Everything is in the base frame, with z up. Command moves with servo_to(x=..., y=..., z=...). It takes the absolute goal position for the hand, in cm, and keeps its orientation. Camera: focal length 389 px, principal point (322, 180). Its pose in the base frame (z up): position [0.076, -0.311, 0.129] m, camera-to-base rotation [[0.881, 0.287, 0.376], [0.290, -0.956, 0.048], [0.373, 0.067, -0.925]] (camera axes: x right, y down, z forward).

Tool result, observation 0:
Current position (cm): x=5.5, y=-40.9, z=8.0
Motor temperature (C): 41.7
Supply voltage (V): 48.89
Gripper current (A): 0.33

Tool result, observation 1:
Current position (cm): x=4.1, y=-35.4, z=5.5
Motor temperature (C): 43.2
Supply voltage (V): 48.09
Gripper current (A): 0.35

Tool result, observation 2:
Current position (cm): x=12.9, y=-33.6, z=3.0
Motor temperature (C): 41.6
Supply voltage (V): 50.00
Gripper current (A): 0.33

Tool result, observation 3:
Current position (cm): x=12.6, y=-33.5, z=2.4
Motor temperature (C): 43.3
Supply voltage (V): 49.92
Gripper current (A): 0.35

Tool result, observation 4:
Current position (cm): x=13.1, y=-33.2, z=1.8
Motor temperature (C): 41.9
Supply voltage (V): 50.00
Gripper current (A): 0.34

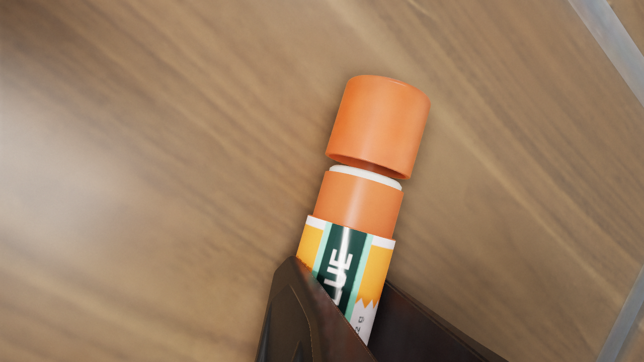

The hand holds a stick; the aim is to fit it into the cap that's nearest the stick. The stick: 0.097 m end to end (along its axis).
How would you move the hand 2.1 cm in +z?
servo_to(x=13.1, y=-33.2, z=3.9)
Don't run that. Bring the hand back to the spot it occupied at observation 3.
servo_to(x=12.6, y=-33.5, z=2.4)
